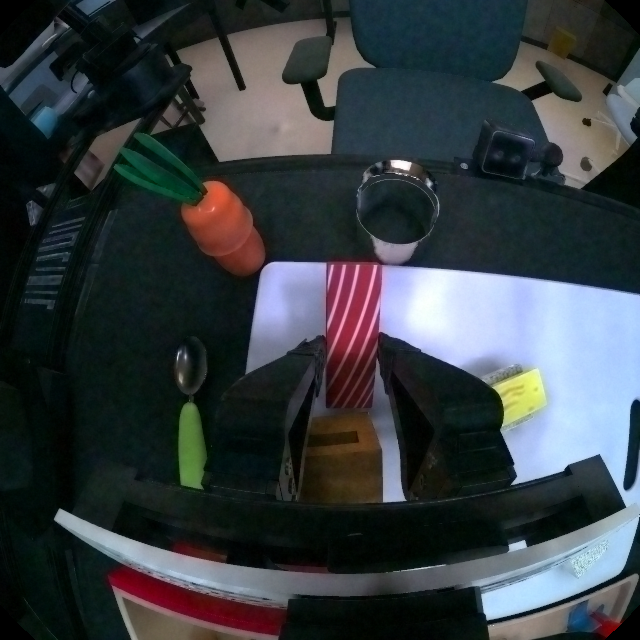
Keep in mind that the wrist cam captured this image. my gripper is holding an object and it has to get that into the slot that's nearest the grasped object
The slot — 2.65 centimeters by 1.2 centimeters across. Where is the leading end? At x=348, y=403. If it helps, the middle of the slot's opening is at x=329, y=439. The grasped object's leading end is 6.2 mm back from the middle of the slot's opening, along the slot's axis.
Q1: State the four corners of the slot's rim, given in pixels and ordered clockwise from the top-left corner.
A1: x=302, y=435, x=356, y=430, x=359, y=442, x=300, y=447
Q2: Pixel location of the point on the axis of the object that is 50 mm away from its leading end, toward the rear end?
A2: x=352, y=316
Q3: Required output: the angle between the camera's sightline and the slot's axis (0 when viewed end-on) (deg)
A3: 61 deg
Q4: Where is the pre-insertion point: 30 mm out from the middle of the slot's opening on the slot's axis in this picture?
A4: x=323, y=379
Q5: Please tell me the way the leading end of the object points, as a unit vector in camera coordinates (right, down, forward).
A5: [0.00, 0.95, 0.32]
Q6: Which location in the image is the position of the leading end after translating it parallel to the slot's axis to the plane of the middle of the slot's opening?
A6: x=348, y=414
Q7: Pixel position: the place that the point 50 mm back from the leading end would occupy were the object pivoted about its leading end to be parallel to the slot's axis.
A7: x=339, y=312
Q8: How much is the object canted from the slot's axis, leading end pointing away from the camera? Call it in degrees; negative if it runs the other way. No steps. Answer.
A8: 13
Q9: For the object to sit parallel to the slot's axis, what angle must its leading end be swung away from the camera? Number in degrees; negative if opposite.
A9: -13
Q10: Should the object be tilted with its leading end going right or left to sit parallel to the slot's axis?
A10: right
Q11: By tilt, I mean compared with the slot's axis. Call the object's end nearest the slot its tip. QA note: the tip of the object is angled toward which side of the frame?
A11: Left
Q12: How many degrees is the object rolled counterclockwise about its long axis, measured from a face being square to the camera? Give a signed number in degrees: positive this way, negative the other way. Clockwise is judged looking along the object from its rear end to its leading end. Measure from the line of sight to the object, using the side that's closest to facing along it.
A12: 9
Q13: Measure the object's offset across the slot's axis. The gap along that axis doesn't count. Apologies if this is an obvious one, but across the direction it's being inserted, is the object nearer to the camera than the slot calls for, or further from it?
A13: further
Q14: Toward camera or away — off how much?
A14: 27.2 mm away from the camera.
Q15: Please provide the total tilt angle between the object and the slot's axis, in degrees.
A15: 14 deg
